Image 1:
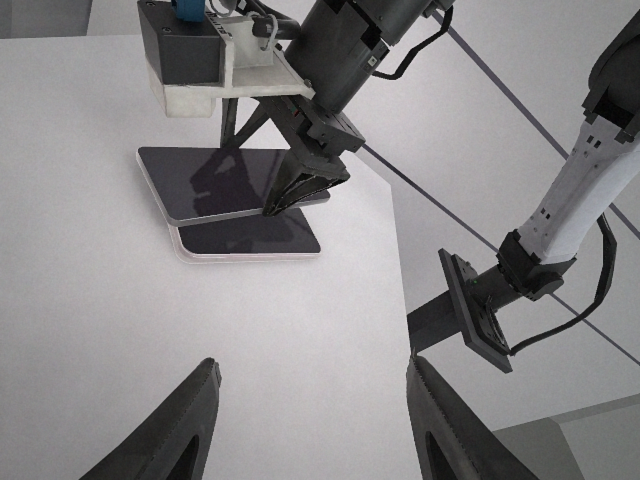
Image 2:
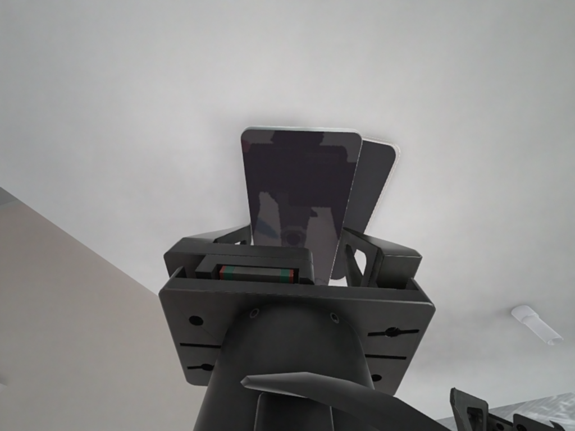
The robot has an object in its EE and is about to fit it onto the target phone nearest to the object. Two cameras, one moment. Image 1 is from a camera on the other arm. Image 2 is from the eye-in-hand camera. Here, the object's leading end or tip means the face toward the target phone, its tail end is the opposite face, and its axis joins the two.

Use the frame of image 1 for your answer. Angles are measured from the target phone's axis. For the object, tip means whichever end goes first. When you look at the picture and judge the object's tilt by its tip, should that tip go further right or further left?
The tip should go further left.
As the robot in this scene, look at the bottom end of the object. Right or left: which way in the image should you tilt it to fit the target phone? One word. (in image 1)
left
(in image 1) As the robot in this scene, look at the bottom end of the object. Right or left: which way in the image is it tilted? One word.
right
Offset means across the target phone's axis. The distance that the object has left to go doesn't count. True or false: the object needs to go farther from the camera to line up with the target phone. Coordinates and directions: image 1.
False
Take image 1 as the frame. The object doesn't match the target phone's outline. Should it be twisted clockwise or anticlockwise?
clockwise
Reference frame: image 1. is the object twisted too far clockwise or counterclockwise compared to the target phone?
counterclockwise
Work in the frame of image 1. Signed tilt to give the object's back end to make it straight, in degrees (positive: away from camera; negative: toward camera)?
+7°
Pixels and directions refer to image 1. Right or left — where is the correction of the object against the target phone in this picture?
Right
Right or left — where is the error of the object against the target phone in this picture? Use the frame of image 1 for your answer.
Left
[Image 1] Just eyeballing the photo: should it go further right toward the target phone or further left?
It should go further right.
